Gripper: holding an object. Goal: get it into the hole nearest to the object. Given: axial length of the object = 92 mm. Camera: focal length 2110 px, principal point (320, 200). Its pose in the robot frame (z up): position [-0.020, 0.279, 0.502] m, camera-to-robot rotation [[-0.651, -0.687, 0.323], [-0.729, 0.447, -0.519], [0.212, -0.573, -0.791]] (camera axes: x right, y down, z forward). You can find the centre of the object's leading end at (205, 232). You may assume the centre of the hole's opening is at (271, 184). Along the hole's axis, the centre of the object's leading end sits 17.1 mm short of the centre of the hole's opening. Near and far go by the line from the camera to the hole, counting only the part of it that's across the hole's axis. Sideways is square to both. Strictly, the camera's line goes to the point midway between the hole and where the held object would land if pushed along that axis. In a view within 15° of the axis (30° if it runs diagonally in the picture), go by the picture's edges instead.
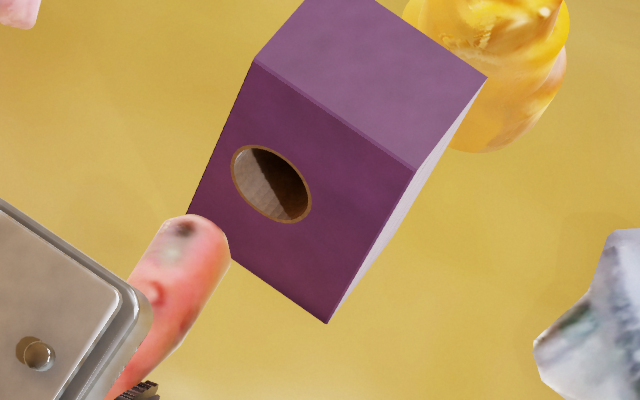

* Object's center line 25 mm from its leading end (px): (159, 301)
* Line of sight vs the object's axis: 63.4°
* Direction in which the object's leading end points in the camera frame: [0.46, -0.74, 0.49]
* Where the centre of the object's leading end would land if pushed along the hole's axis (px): (237, 193)
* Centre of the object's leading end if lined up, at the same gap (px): (238, 224)
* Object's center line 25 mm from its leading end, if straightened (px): (155, 292)
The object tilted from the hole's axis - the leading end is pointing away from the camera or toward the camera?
Toward
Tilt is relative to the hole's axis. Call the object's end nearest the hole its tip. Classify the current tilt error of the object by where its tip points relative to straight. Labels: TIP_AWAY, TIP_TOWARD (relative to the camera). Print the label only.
TIP_TOWARD
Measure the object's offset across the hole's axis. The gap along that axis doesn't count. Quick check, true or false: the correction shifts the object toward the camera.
True
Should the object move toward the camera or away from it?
toward
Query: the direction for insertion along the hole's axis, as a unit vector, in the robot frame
[0.30, -0.95, 0.00]
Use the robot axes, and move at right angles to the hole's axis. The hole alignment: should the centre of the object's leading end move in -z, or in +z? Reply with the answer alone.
+z
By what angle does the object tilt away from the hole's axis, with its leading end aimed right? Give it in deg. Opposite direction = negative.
-5.9
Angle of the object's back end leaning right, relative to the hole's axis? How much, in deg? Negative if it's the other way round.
5.9
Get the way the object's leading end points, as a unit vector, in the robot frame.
[0.37, -0.92, 0.14]
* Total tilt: 9.1°
